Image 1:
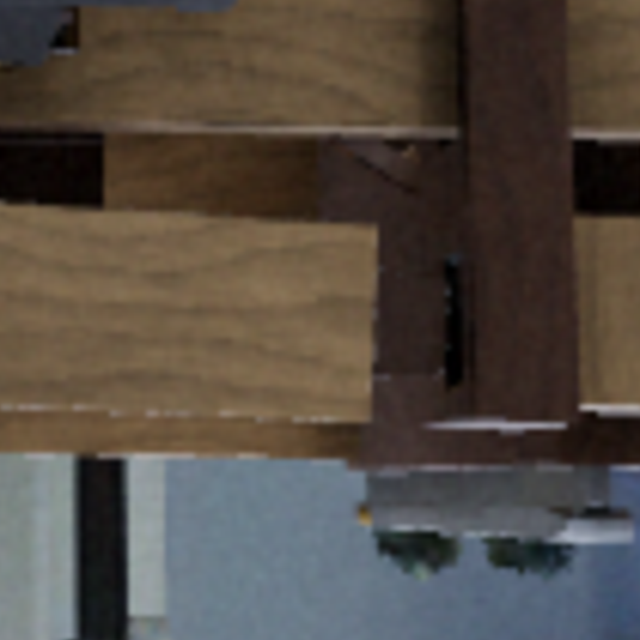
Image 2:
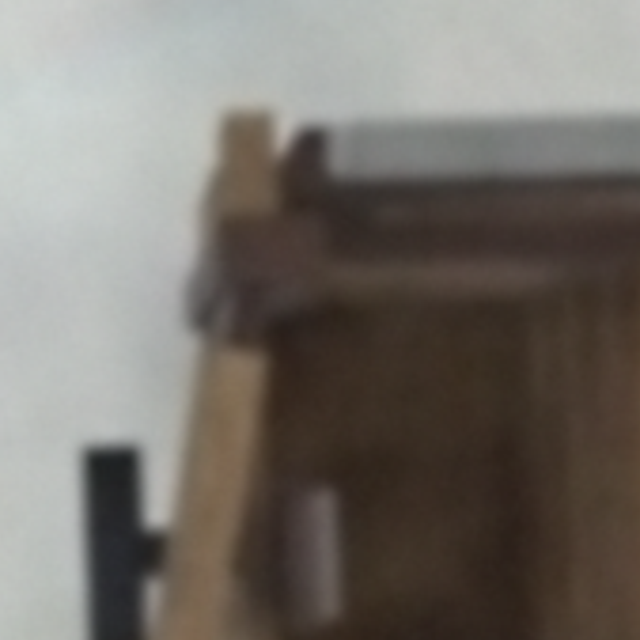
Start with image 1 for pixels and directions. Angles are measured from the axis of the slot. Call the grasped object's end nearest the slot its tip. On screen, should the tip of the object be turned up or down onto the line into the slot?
up
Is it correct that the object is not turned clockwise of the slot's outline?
No
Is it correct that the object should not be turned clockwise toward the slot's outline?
Yes
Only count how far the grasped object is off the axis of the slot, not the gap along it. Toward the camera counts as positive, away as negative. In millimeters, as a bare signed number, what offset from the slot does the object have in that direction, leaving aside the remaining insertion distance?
3
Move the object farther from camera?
Yes
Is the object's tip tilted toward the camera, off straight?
No.
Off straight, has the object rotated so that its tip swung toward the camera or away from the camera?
Away from the camera
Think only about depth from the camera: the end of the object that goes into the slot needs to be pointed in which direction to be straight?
Toward the camera
